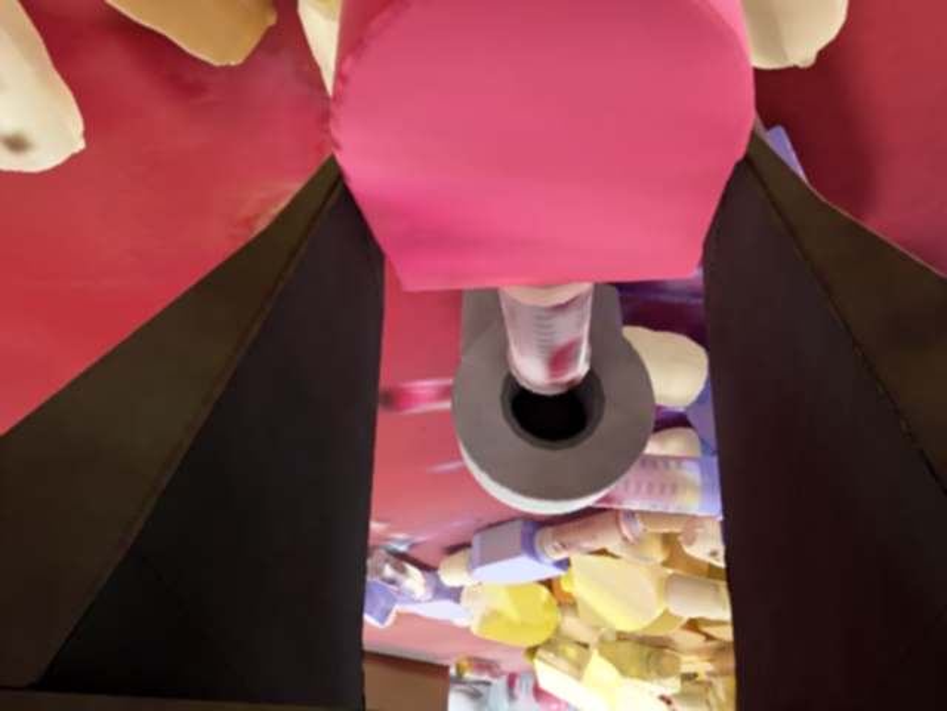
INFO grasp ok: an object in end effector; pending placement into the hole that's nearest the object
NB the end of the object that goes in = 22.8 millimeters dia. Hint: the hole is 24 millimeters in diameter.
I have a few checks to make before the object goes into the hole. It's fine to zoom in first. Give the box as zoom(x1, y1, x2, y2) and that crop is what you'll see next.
zoom(310, 180, 660, 530)
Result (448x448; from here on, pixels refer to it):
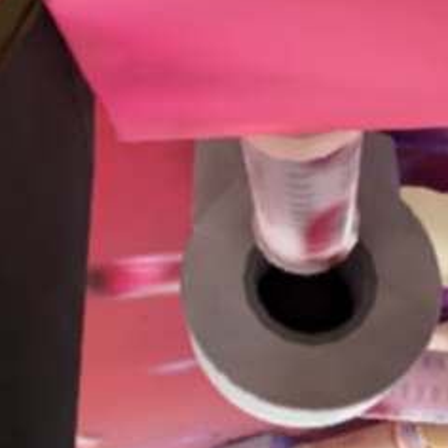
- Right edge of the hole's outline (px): (365, 293)
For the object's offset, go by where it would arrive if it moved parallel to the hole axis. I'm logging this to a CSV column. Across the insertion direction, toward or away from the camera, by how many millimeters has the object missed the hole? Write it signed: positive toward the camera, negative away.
-11
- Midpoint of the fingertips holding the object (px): (294, 29)
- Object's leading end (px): (305, 225)
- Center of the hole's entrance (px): (310, 279)
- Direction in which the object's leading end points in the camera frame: [0.13, 0.34, 0.93]
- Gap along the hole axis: 0.002 m
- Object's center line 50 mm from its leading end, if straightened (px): (327, 123)
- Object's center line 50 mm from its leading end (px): (300, 123)
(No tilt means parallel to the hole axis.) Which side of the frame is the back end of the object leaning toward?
Left
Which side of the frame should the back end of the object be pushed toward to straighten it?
Right
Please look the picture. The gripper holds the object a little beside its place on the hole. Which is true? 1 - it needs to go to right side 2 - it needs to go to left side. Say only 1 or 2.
1
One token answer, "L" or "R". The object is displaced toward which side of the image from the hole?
L
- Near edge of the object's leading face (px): (293, 274)
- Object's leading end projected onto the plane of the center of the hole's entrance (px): (305, 228)
